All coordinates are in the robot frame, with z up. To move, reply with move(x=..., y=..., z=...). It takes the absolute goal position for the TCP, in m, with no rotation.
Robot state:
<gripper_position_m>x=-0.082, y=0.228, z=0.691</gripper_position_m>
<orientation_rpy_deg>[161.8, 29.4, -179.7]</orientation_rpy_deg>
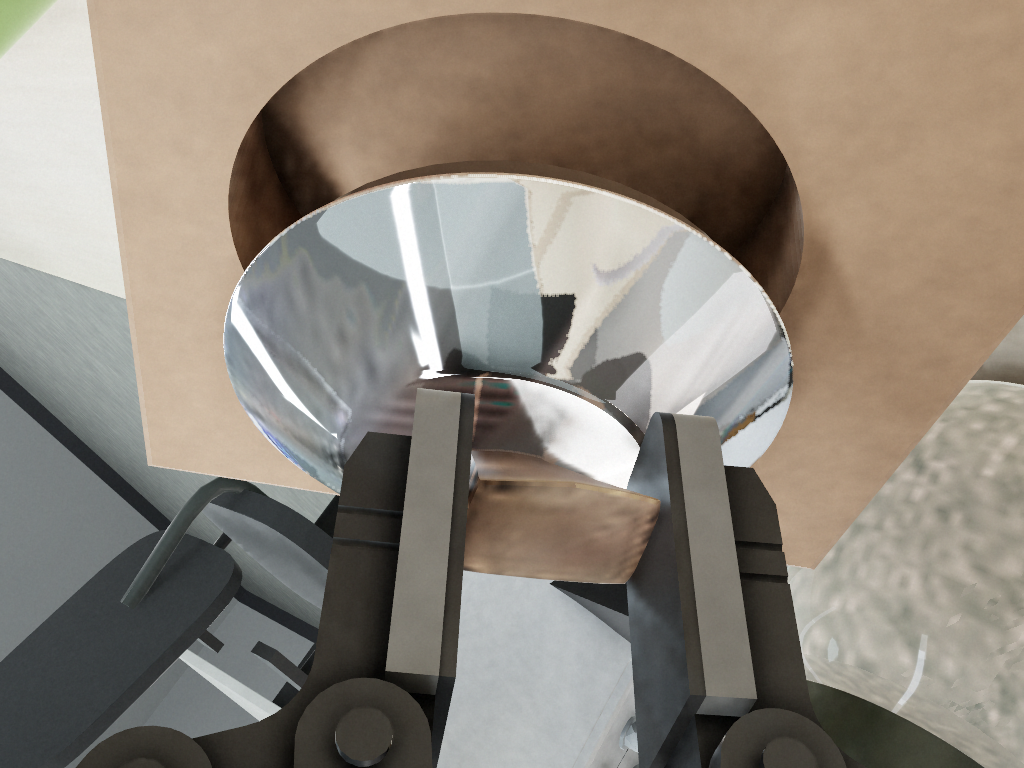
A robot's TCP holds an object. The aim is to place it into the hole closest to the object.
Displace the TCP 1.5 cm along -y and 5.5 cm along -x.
move(x=-0.137, y=0.213, z=0.691)
